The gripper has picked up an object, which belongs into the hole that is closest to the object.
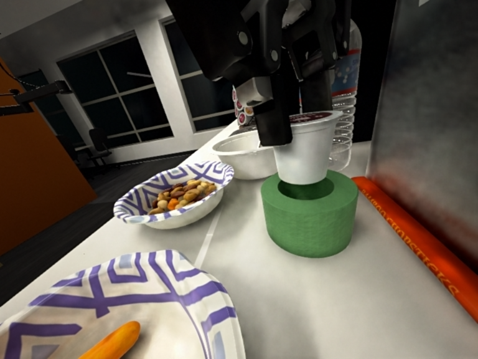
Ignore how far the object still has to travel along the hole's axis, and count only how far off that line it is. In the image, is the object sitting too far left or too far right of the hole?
Left
